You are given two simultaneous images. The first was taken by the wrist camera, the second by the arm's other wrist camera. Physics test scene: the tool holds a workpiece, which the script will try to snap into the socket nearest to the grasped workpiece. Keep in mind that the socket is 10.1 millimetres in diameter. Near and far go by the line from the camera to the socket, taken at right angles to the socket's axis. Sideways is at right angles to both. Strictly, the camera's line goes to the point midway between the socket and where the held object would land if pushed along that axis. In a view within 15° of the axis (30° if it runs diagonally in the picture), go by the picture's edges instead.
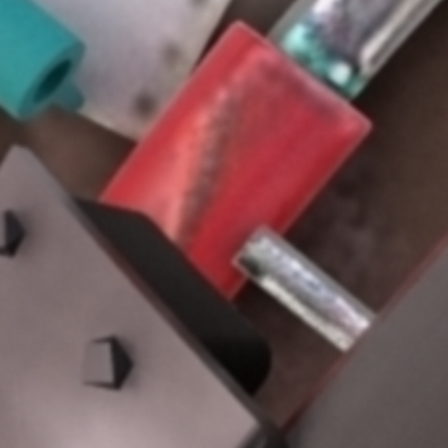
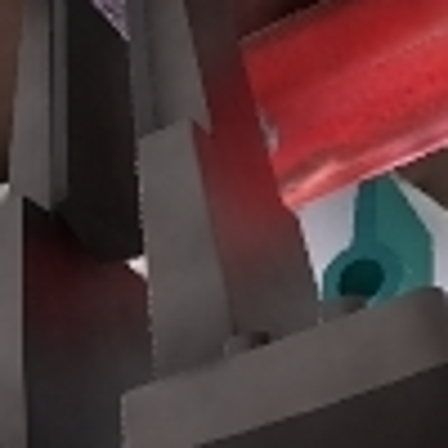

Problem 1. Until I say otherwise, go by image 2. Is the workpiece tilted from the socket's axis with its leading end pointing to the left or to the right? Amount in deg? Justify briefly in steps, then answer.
Leading end at (255, 145)
10 mm back along its center line: (225, 110)
If it were straight, that would be at (226, 111)
The difference has a component of 0.4 px to the left
At about 6.34 px/mm, that's 0.4 / 6.34 = 0.1 mm
Its tail end leans asin(0.1 / 10) = 1° that way, so its leading end points to the right
Answer: Right, 1°
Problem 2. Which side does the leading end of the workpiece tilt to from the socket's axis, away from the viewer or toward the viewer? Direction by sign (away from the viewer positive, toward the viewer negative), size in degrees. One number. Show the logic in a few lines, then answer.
Leading end at (255, 145)
10 mm back along its center line: (225, 110)
If it were straight, that would be at (226, 111)
The difference has a component of 1.0 px away from the viewer
At about 4.26 px/mm, that's 1.0 / 4.26 = 0.2 mm
Its tail end leans asin(0.2 / 10) = 1° that way, so its leading end points toward the viewer
Answer: -1
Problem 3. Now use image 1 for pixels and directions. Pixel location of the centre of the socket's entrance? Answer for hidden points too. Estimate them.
(52, 81)
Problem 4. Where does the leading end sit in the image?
(247, 242)
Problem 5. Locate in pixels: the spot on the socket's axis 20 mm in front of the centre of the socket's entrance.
(133, 148)
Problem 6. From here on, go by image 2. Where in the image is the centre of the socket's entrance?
(360, 280)
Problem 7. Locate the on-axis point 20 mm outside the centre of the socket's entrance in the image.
(320, 233)
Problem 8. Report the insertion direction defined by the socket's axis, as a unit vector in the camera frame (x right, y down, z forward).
[0.49, 0.64, 0.60]
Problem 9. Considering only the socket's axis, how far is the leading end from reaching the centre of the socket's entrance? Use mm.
46.8 mm
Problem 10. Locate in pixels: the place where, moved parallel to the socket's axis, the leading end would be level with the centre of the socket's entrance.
(360, 270)
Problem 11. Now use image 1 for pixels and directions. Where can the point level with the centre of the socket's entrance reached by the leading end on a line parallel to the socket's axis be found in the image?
(55, 83)
